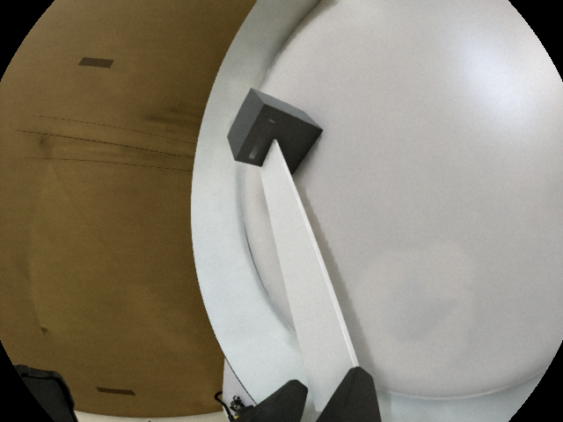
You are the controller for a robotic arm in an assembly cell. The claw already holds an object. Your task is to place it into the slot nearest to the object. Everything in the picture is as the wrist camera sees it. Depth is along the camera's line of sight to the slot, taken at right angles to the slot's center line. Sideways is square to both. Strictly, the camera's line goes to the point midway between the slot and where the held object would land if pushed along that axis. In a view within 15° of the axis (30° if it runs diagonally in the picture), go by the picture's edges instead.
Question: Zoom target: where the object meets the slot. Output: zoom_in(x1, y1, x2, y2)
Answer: zoom_in(190, 90, 370, 270)
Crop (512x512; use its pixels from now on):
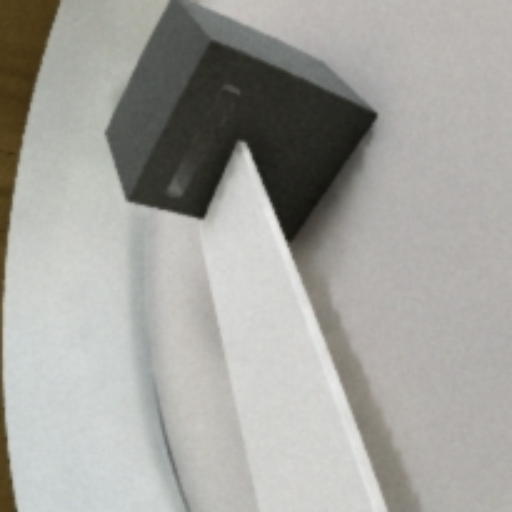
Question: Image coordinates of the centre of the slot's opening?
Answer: (201, 143)
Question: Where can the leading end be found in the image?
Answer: (221, 187)
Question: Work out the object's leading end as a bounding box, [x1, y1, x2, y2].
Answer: [198, 140, 245, 230]
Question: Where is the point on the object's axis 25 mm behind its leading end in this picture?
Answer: (232, 225)
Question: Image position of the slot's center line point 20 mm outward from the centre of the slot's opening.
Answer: (218, 175)
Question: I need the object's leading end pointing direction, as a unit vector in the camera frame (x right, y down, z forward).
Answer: [-0.19, -0.69, 0.70]
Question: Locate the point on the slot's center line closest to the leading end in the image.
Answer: (202, 145)
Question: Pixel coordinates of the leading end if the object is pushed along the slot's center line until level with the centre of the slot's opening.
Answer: (220, 185)
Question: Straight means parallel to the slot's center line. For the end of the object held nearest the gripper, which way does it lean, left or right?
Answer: left
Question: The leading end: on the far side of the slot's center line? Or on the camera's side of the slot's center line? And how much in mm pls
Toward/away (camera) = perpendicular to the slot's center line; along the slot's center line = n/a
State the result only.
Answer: 20 mm to the far side
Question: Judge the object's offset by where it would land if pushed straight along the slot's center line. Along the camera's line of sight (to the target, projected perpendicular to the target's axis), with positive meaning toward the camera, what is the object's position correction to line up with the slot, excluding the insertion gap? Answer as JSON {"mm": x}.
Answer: {"mm": 20}
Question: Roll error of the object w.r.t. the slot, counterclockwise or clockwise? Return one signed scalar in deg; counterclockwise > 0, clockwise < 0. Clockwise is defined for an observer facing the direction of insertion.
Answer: 6
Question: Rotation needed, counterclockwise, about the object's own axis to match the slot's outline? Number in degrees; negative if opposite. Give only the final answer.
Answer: -6
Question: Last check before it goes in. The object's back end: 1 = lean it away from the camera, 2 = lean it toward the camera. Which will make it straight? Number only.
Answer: 1
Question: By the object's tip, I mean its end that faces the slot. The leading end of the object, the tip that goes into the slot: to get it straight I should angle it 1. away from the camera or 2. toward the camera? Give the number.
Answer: 2
